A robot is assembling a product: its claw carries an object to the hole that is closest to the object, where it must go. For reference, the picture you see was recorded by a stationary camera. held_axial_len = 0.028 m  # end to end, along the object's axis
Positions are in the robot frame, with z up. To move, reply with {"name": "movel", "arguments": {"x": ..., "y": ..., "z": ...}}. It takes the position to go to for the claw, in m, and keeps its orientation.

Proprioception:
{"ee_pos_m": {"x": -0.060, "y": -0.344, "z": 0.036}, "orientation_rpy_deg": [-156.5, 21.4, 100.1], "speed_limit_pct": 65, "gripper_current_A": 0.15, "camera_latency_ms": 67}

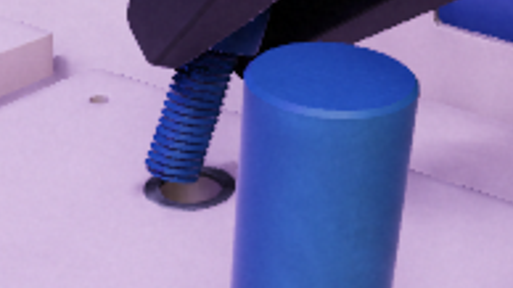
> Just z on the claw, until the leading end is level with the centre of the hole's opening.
{"name": "movel", "arguments": {"x": -0.060, "y": -0.344, "z": 0.033}}
